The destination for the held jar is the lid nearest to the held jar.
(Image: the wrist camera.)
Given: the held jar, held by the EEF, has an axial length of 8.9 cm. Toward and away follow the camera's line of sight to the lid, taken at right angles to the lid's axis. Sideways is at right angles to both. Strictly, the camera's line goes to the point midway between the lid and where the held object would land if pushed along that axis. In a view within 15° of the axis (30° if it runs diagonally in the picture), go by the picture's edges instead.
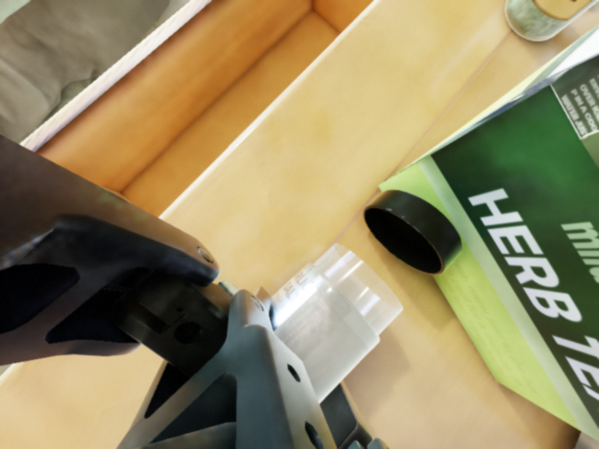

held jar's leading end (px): [365, 275]
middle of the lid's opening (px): [398, 240]
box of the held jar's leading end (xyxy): [334, 243, 402, 310]
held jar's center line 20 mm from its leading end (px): [333, 306]
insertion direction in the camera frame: [0.74, -0.67, 0.12]
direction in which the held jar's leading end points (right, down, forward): [0.74, -0.66, 0.12]
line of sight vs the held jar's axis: 79.8°
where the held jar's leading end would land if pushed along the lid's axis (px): [402, 238]
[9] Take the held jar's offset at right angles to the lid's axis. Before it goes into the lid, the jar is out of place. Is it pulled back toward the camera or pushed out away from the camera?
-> Pulled back
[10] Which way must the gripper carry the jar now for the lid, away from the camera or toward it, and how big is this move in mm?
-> Away from the camera, 5.2 mm.
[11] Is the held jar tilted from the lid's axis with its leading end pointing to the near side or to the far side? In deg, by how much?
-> 0.5° to the far side
